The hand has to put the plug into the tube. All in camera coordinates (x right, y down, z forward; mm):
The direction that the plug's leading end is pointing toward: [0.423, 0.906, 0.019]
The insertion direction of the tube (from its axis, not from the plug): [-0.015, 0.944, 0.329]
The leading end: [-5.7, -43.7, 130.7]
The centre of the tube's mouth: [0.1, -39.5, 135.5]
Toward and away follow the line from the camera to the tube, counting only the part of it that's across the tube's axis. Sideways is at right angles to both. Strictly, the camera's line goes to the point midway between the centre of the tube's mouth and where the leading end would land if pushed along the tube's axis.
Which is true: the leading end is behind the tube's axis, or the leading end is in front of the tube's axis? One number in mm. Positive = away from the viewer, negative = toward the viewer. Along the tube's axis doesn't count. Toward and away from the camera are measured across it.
-3

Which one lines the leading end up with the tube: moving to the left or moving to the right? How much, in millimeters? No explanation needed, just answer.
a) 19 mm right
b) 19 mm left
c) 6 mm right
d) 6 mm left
c

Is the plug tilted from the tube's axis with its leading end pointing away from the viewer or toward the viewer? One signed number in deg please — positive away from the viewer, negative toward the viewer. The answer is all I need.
-19

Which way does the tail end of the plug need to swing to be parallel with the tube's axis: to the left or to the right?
Right
